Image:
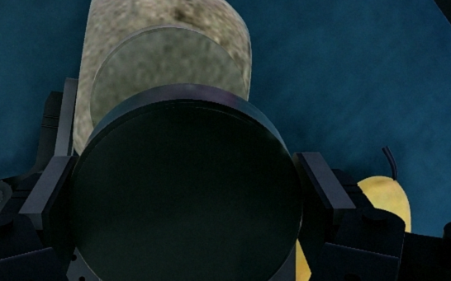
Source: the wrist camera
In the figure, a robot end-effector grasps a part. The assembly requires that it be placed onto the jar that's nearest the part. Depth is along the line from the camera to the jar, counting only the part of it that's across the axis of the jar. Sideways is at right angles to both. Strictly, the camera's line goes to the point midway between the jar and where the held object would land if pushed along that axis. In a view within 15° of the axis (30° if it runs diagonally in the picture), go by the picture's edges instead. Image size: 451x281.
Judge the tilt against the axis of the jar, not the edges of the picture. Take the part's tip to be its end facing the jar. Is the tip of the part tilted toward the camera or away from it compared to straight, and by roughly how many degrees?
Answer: Toward the camera, 2°

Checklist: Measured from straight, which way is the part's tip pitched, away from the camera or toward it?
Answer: The tip is pitched 2° toward the camera.

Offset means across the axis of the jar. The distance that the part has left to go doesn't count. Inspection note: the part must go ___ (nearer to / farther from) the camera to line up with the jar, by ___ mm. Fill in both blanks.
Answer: Nearer to, 13.9 mm

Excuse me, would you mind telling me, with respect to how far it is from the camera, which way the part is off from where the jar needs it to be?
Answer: Too far from the camera

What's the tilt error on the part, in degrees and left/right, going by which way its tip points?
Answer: 8° right

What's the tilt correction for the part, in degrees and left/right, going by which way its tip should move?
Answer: 8° left

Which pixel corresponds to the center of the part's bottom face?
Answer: [185, 184]

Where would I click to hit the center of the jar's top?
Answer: [170, 107]

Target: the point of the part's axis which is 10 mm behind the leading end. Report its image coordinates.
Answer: [185, 200]

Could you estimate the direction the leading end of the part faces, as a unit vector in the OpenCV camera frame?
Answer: [-0.01, -0.31, 0.95]

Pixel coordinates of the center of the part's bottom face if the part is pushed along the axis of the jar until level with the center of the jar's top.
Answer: [172, 148]

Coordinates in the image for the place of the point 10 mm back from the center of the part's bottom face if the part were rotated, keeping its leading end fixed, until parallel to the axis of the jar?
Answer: [189, 197]
